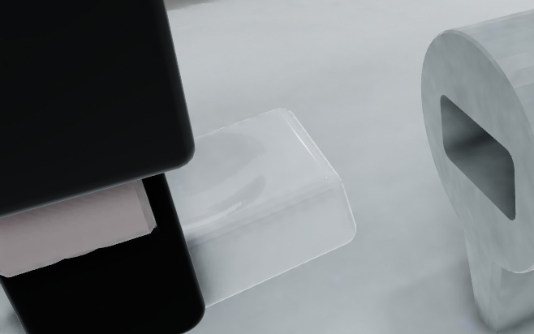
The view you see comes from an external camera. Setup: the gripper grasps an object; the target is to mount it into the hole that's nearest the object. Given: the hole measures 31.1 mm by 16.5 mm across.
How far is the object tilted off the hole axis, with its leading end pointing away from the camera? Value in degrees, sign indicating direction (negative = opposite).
-2
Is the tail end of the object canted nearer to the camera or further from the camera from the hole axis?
Further
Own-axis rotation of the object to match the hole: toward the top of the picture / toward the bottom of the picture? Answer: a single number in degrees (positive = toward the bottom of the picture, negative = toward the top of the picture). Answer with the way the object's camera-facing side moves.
-2
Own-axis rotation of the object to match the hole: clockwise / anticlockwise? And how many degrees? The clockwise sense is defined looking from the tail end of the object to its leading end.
2° anticlockwise
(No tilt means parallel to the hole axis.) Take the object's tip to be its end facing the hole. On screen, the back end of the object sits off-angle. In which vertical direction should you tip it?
Up
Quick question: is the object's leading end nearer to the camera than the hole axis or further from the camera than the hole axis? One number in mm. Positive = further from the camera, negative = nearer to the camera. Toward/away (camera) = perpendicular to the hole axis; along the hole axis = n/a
0.1
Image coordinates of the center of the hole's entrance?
(475, 154)
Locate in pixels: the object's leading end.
(324, 167)
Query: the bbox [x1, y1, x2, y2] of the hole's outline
[438, 90, 515, 225]
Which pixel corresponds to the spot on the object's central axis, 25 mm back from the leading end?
(187, 222)
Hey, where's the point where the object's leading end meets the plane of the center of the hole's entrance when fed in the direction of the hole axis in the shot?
(464, 123)
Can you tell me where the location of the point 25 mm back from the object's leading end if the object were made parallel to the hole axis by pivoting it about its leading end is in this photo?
(183, 212)
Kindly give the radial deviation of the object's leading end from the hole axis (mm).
6.9
